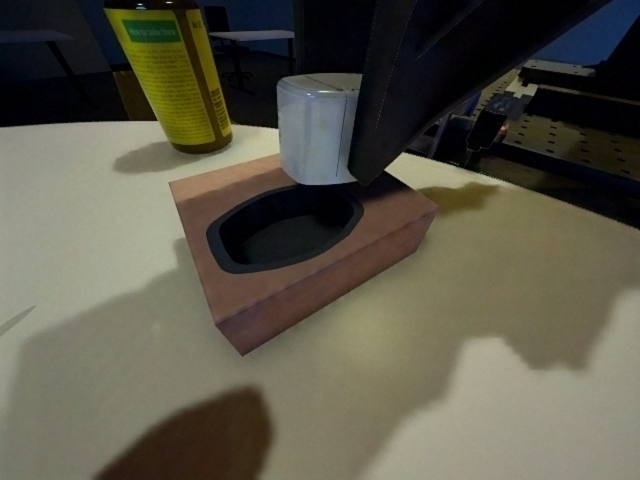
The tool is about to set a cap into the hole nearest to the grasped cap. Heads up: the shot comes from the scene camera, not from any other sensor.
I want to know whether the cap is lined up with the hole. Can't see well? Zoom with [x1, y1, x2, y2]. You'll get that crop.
[130, 0, 490, 360]
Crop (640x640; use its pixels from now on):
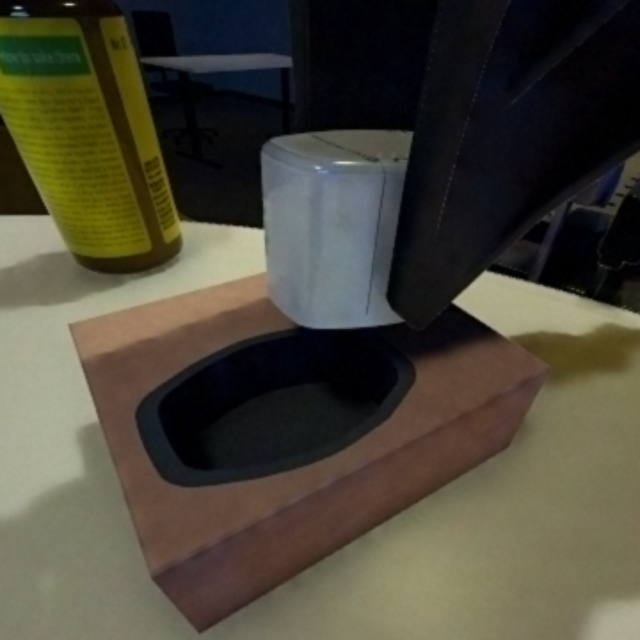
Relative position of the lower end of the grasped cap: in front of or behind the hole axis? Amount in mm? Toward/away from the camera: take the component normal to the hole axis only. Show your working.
Bottom at (369, 288), hole at (284, 388)
Gap along the axis ≈ 11.7 mm
Pushed straight in, it lands at (365, 332)
Its miss has a component of 56.7 px away from the viewer
Scale that way ≈ 2.73 px/mm
Offset = 56.7 / 2.73 = 20.8 mm
=> behind, 20.8 mm
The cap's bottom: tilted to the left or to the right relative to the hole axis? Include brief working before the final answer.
Bottom at (369, 288)
20 mm back along its center line: (383, 187)
If it were straight, that would be at (377, 188)
The difference has a component of 5.8 px to the right
At about 5.29 px/mm, that's 5.8 / 5.29 = 1.1 mm
Its top leans asin(1.1 / 20) = 3° that way, so its bottom points to the left
=> left
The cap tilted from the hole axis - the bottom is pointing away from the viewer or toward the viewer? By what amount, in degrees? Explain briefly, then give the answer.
Bottom at (369, 288)
20 mm back along its center line: (383, 187)
If it were straight, that would be at (377, 188)
The difference has a component of 1.9 px away from the viewer
At about 1.84 px/mm, that's 1.9 / 1.84 = 1.0 mm
Its top leans asin(1.0 / 20) = 3° that way, so its bottom points toward the viewer
=> toward, 3°
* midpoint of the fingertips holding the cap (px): (359, 284)
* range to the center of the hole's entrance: 8.4 cm
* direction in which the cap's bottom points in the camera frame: [-0.08, 0.71, 0.70]
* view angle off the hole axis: 48°
